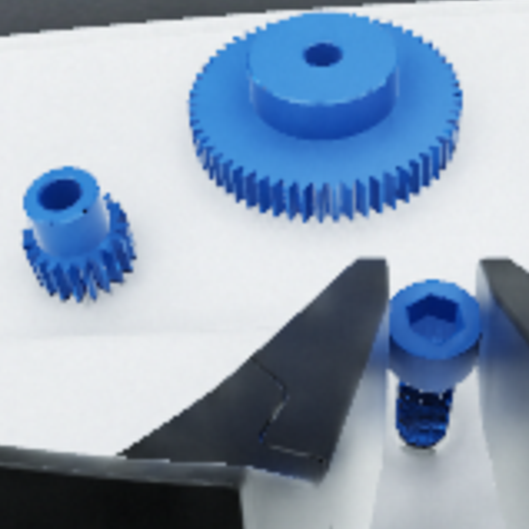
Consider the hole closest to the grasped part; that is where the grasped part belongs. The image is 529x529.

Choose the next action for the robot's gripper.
Shift the grasped part 2.1 mm further from the camera. Then guide it straight in.
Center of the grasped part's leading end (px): [421, 425]
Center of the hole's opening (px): [421, 430]
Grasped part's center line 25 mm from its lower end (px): [433, 330]
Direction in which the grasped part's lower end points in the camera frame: [0.02, 0.75, 0.66]
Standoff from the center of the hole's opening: 5.7 mm
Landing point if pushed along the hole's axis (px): [419, 442]
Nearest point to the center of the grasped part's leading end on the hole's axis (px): [422, 413]
